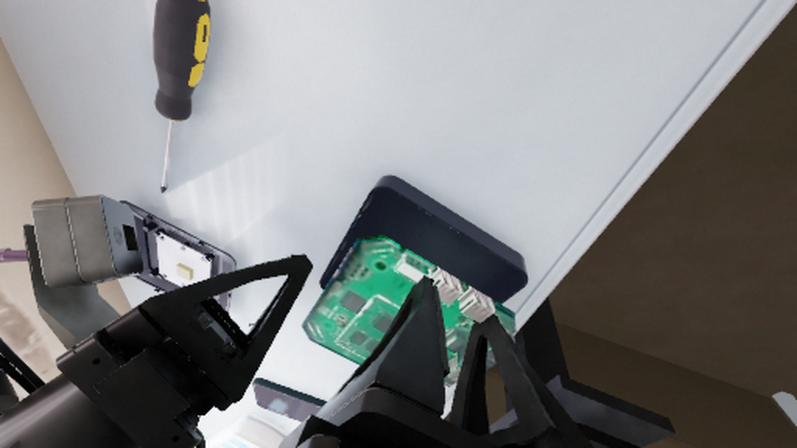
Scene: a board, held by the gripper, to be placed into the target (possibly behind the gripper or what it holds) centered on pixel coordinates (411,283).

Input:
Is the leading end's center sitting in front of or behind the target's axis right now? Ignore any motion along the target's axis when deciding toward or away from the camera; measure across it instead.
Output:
Behind
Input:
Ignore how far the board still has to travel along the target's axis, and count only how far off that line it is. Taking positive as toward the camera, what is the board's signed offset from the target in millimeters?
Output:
-7.4 mm
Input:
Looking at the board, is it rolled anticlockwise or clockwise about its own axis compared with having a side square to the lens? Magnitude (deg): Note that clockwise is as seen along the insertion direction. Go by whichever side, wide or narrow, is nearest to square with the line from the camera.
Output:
24 degrees clockwise
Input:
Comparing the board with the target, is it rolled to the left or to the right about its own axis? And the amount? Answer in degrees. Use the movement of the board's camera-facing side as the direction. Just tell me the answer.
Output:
1 degree right
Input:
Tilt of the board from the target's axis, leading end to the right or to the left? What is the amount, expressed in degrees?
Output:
4 degrees left
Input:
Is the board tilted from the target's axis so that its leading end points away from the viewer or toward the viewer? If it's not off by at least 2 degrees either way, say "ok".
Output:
Away
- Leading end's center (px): [400, 326]
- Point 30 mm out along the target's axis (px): [401, 318]
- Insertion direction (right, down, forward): [0.23, -0.53, 0.81]
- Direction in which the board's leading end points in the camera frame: [0.15, -0.50, 0.85]
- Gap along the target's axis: 30.3 mm
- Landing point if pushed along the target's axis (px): [410, 291]
